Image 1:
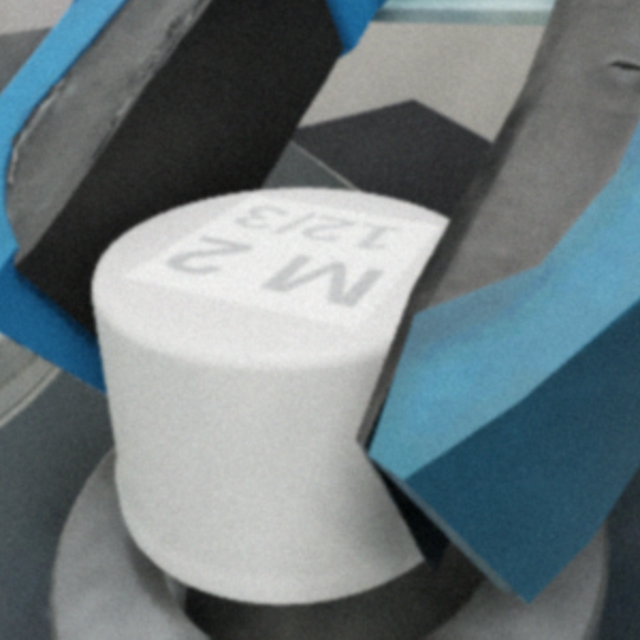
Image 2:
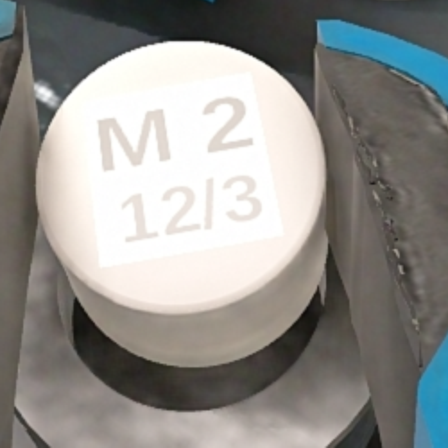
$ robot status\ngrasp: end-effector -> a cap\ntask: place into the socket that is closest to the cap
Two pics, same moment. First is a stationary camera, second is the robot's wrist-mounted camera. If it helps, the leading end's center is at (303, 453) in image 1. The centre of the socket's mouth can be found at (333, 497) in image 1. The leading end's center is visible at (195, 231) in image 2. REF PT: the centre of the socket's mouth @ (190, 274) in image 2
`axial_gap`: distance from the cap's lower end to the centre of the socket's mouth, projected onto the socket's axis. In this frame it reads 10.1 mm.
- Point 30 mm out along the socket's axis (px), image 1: (308, 308)
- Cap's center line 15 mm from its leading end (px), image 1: (299, 347)
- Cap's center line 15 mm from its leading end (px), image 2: (186, 197)
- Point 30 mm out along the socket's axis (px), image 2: (176, 187)
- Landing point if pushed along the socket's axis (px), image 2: (199, 257)
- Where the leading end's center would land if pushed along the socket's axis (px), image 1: (312, 509)
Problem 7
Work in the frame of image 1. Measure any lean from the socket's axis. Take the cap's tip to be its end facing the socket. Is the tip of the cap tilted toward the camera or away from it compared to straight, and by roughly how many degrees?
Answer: Toward the camera, 4°
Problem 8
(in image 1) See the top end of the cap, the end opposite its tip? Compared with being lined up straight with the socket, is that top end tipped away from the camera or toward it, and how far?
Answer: Away from the camera, 4 degrees.
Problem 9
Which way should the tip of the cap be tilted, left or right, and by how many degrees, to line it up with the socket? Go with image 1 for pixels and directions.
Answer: Right, 5 degrees
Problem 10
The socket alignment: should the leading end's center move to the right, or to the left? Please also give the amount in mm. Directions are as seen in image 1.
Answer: 3 mm right
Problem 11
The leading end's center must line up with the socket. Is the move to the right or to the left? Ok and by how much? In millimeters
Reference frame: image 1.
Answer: 3 mm right
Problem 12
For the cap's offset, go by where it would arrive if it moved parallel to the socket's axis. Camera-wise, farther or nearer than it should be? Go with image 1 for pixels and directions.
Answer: Nearer
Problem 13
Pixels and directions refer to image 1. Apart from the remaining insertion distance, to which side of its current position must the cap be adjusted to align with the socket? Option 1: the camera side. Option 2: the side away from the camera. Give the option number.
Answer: 2
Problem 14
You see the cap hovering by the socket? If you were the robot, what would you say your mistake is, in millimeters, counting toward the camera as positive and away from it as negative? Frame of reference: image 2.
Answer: -3 mm
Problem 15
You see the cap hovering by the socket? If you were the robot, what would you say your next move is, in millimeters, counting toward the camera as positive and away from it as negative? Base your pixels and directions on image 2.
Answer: +3 mm
